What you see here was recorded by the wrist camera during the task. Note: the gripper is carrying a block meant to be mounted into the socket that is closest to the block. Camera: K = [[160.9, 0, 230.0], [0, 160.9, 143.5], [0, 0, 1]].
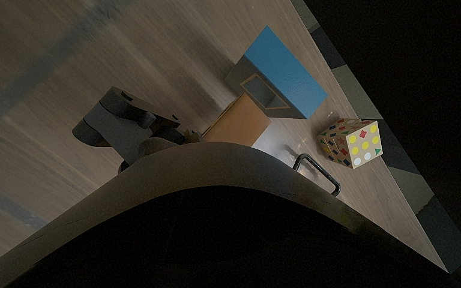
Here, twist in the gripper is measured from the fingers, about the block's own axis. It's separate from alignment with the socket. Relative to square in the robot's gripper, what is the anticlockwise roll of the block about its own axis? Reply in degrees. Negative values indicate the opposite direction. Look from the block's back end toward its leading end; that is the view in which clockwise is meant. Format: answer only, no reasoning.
1
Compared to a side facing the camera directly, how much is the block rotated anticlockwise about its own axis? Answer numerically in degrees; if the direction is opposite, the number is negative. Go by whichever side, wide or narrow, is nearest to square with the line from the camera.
-10
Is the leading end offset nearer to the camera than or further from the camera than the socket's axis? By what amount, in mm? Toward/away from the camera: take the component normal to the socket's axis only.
Can't tell exactly from this view: probably between 11.0 mm nearer and 3.0 mm further. A closer look or another angle would help.
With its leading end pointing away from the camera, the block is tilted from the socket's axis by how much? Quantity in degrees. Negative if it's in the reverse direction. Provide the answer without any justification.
13
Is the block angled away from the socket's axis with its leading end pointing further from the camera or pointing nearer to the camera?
further
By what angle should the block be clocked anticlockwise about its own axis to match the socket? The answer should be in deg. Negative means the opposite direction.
-2
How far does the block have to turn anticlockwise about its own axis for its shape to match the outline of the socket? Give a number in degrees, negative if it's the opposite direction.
-2
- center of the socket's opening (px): [261, 94]
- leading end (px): [248, 111]
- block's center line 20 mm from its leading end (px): [237, 124]
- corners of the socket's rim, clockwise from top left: [241, 85], [256, 75], [286, 106], [265, 108]
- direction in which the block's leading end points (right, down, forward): [0.64, -0.74, 0.20]
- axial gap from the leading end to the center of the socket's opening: 24.1 mm
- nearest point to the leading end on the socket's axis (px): [248, 111]
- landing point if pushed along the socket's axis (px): [262, 94]
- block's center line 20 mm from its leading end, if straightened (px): [237, 125]
